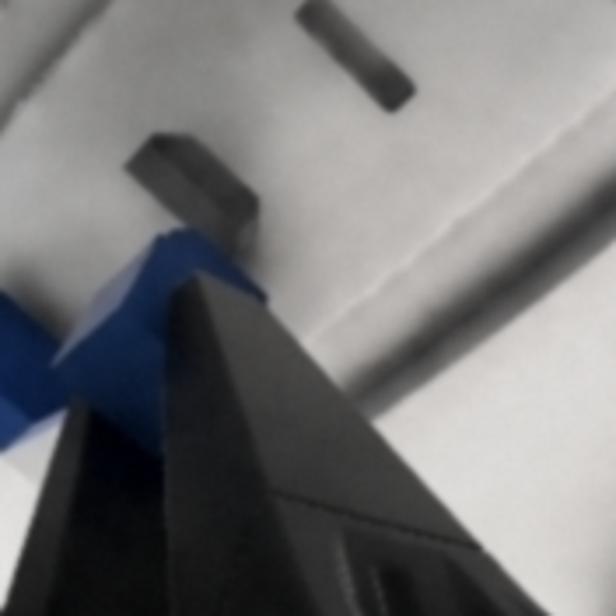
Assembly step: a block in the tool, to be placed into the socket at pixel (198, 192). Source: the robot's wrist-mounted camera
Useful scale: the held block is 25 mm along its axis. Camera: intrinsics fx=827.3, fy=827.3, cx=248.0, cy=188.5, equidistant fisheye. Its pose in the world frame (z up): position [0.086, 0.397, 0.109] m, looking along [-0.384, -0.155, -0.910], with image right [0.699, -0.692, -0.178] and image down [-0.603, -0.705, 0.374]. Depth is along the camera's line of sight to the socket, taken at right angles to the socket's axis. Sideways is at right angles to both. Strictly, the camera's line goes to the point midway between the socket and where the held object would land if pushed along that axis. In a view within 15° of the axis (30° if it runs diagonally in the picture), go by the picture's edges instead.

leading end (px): (211, 281)
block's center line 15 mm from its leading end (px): (183, 348)
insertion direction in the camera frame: [0.18, -0.37, 0.91]
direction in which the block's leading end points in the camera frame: [0.17, -0.41, 0.90]
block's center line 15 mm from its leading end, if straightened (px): (181, 344)
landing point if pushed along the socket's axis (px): (218, 264)
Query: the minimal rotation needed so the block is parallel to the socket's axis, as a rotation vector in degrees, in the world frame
[-2, 1, 0]
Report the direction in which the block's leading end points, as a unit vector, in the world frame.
[0.02, 0.03, -1.00]
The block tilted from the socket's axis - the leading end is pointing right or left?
left
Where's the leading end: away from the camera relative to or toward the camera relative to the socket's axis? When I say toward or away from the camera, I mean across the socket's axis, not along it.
away
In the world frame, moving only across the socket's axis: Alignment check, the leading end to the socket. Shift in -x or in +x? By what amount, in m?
+x, 0.005 m
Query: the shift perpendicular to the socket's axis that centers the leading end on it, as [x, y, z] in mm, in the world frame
[5.3, 8.9, 0.0]
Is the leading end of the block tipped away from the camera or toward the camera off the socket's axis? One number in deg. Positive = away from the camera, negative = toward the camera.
-1
